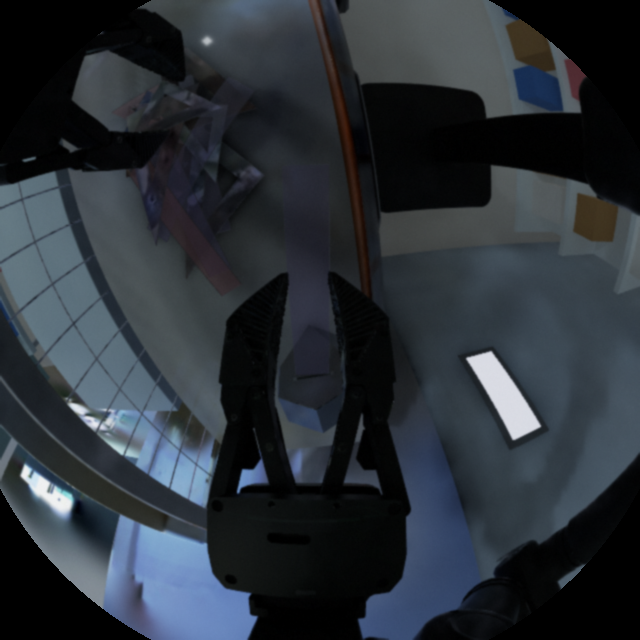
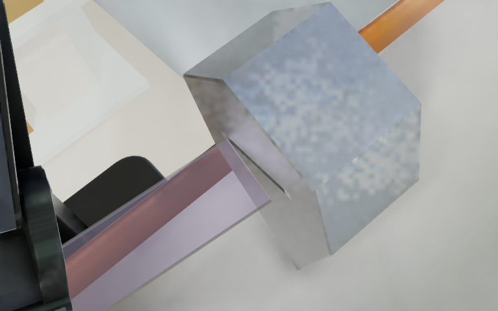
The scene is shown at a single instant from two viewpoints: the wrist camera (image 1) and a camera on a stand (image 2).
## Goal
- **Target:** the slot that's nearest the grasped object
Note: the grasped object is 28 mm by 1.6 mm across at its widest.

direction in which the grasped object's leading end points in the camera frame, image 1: [0.01, 0.86, 0.50]
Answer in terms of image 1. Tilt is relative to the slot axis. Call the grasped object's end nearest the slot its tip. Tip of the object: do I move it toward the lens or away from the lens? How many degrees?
Away from the lens, 2°
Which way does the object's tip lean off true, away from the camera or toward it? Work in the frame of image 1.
Toward
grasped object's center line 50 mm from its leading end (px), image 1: [310, 324]
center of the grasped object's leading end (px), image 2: [247, 168]
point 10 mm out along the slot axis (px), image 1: [311, 368]
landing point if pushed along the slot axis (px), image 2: [254, 163]
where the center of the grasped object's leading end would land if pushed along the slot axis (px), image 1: [312, 376]
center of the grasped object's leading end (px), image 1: [312, 374]
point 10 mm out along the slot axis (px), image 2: [228, 183]
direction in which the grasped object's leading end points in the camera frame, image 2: [0.83, -0.55, 0.08]
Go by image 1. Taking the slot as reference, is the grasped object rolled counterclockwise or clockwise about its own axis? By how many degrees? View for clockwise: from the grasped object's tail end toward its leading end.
clockwise, 1°
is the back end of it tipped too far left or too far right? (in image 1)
right
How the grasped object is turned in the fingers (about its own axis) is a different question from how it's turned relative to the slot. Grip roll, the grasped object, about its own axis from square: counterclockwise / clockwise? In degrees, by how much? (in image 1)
counterclockwise, 3°
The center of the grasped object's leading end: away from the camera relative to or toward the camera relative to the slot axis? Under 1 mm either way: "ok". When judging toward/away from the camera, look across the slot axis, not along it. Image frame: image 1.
ok
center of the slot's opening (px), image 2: [254, 163]
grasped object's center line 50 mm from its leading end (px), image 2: [105, 261]
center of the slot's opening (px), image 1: [313, 376]
